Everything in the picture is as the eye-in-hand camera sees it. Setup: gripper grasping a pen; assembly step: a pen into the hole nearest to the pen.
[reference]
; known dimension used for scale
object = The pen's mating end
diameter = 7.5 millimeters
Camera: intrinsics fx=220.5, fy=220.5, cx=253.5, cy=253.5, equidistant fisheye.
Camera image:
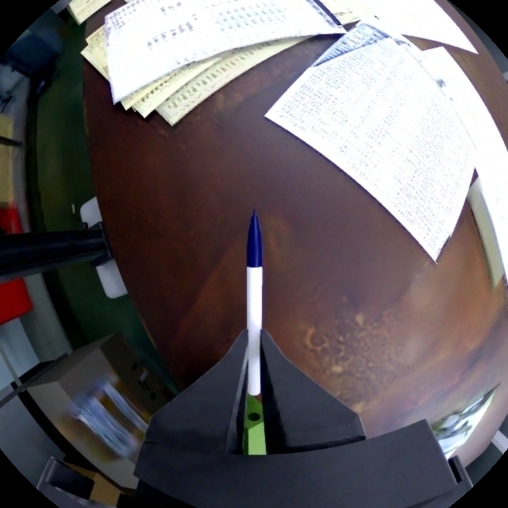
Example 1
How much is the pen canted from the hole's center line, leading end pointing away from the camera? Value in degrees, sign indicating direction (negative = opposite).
0.5

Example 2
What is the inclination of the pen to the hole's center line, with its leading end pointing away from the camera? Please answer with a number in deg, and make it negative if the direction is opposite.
0.5

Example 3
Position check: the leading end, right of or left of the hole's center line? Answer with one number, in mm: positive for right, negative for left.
-0.1

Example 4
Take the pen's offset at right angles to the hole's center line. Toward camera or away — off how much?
1.6 mm toward the camera.

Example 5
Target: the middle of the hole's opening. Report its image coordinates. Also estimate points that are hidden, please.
(253, 416)

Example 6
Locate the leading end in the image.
(254, 391)

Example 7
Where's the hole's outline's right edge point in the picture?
(260, 416)

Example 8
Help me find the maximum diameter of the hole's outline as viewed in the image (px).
12 px

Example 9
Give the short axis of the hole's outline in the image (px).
8 px

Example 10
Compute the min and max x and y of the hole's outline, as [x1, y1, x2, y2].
[247, 412, 260, 421]

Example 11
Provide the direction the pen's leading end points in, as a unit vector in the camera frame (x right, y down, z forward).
[0.00, 0.99, 0.13]

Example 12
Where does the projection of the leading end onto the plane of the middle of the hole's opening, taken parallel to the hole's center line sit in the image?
(253, 418)
